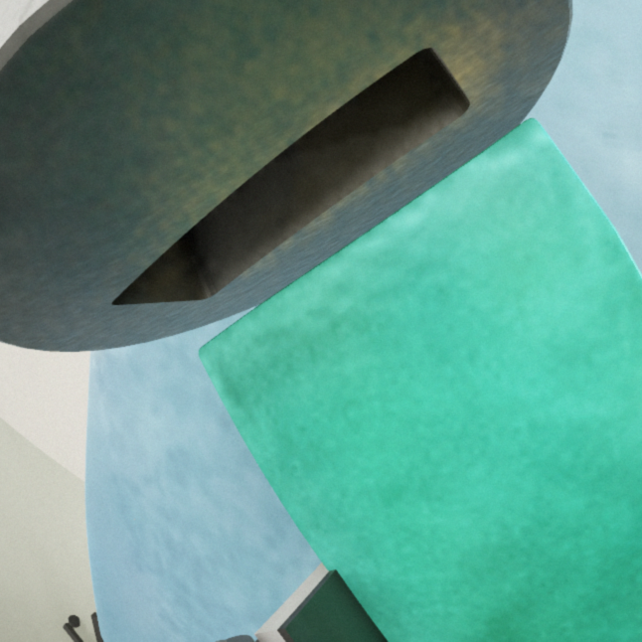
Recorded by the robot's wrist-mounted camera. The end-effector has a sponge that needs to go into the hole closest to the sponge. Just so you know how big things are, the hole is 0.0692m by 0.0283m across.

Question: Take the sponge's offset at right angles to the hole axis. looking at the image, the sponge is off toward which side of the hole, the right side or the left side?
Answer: the right side

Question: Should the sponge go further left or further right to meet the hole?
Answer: left

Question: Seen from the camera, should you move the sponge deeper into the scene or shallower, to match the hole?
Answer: Shallower

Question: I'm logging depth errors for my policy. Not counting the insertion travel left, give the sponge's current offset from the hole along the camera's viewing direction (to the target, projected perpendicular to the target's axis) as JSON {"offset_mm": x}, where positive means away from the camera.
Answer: {"offset_mm": 4}

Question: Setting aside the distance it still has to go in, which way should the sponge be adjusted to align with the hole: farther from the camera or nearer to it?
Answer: Nearer
